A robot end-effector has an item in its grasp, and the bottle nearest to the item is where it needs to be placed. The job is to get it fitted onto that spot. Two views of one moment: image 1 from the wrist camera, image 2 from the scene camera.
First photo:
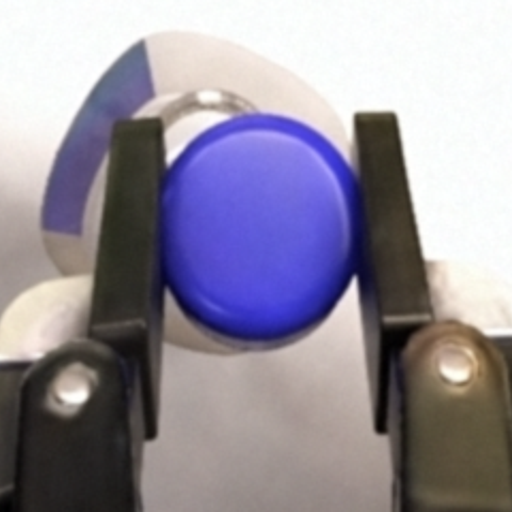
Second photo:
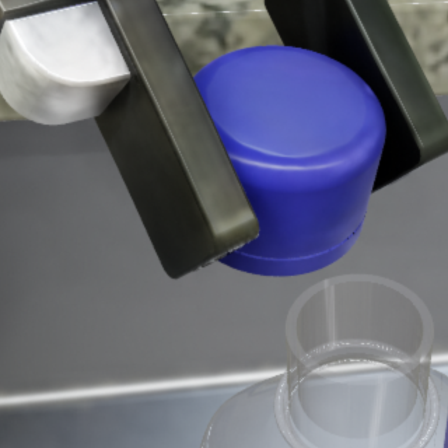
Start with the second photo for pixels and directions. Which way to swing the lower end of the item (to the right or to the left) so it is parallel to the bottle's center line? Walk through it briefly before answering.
Lower end at (271, 205)
20 mm back along its center line: (285, 111)
If it were straight, that would be at (268, 102)
The difference has a component of 17.6 px to the right
At about 6.86 px/mm, that's 17.6 / 6.86 = 2.6 mm
Its rear end leans asin(2.6 / 20) = 7° that way, so its lower end points to the left
Answer: Right
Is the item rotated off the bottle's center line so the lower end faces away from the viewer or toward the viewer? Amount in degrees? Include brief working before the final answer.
If it were straight, the item would be seen about 49° from end-on
It's seen about 44° from end-on
Its rear end leans 49 - 44 = 5° toward the viewer, so its lower end points away from the viewer
Answer: Away, 5°
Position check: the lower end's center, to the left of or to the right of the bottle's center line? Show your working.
Lower end at (271, 205), bottle at (360, 326)
Gap along the axis ≈ 21.2 mm
Pushed straight on, it lands at (275, 296)
Its miss has a component of 85.1 px to the left
Scale that way ≈ 5.82 px/mm
Offset = 85.1 / 5.82 = 14.6 mm
Answer: Left
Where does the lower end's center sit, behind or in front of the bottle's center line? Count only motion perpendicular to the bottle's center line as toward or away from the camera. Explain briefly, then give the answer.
Lower end at (271, 205), bottle at (360, 326)
Gap along the axis ≈ 21.2 mm
Pushed straight on, it lands at (275, 296)
Its miss has a component of 29.6 px away from the viewer
Scale that way ≈ 4.29 px/mm
Offset = 29.6 / 4.29 = 6.9 mm
Answer: Behind
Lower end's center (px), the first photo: (258, 244)
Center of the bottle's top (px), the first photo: (209, 160)
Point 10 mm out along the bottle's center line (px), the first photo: (209, 155)
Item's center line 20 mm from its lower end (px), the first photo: (259, 219)
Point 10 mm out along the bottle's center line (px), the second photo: (362, 285)
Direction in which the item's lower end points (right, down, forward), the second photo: [-0.17, 0.68, 0.71]
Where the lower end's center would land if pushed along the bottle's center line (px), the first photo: (251, 245)
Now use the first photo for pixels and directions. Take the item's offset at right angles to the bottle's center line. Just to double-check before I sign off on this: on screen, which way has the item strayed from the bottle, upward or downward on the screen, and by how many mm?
Downward, 14.1 mm
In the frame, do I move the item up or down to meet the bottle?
up
